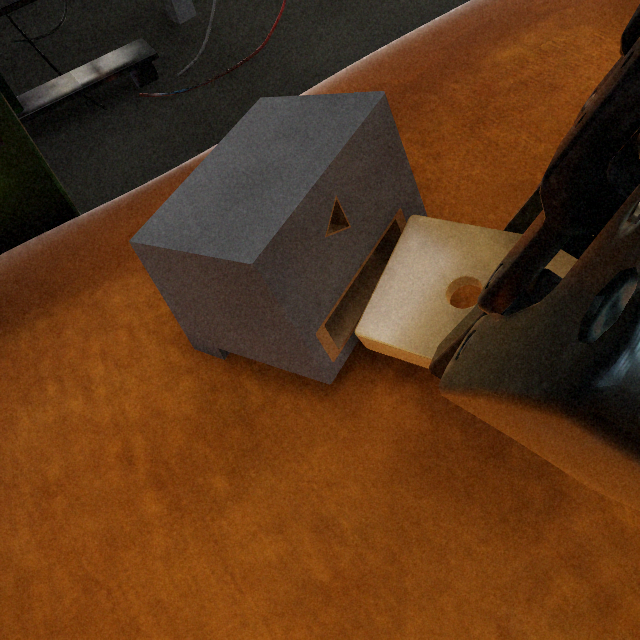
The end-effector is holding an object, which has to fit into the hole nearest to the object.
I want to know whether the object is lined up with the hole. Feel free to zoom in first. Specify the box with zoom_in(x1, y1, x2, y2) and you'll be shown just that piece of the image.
zoom_in(280, 160, 500, 380)
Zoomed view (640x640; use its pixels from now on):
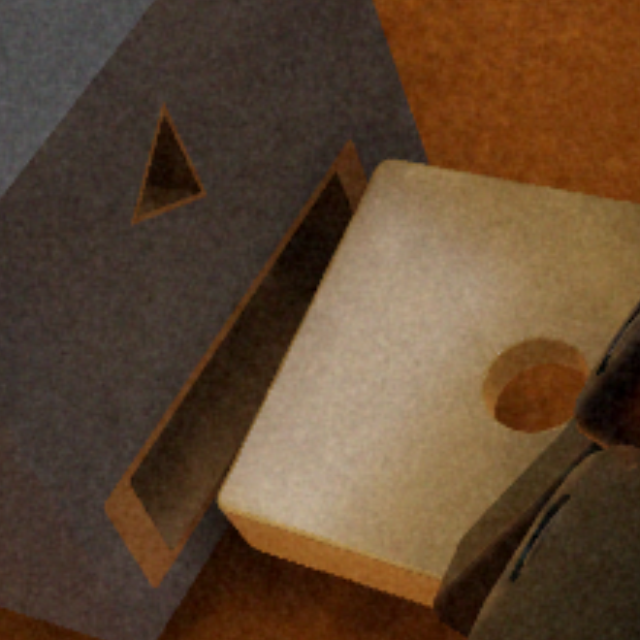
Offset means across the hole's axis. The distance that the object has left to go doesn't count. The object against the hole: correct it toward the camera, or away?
toward the camera
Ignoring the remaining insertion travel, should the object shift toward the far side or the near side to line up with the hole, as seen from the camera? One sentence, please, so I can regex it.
It should shift toward the near side.
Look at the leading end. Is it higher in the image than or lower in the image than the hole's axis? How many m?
0.0016 m higher
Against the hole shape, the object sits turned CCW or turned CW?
CCW
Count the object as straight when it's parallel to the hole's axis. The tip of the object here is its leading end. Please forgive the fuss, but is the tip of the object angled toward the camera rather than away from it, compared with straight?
Yes
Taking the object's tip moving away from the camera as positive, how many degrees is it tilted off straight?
-5°
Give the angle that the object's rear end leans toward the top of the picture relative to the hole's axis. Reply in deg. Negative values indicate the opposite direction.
-4
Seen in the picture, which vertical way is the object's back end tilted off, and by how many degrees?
Down, 4°
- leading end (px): (312, 349)
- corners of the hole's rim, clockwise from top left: (336, 170), (367, 247), (171, 553), (128, 481)
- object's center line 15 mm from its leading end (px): (451, 384)
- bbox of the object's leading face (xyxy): [209, 154, 405, 546]
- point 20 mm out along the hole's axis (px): (437, 389)
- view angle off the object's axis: 63°
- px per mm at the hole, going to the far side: 5.7
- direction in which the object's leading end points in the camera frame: [-0.81, -0.26, 0.53]
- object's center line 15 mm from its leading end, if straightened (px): (448, 373)
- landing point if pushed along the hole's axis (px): (282, 343)
